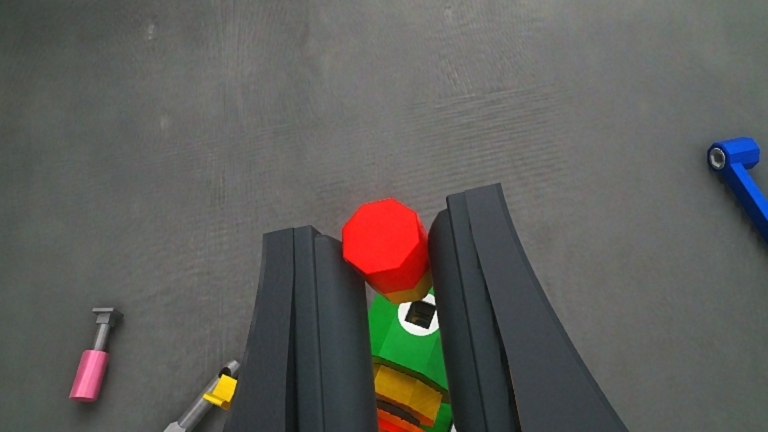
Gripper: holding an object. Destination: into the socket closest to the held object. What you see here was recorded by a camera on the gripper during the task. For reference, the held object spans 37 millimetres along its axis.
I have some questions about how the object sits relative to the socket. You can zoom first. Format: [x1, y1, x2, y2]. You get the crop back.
[380, 240, 510, 370]
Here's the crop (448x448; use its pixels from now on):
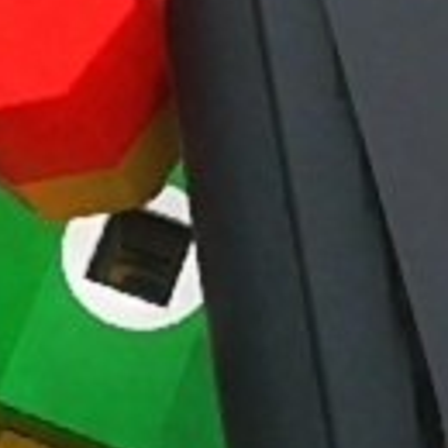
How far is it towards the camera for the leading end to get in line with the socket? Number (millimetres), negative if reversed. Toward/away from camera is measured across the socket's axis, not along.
+0.5
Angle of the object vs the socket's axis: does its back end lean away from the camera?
no
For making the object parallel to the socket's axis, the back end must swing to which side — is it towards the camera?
no
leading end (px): x=141, y=182
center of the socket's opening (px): x=140, y=252
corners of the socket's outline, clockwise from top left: x=117, y=203, x=192, y=231, x=164, y=303, x=88, y=274
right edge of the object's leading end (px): x=171, y=181
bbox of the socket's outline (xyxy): [88, 203, 192, 303]
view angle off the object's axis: 23 degrees
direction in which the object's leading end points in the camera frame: [0.29, 0.45, 0.85]
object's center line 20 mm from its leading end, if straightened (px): x=143, y=66
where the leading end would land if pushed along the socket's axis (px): x=140, y=247
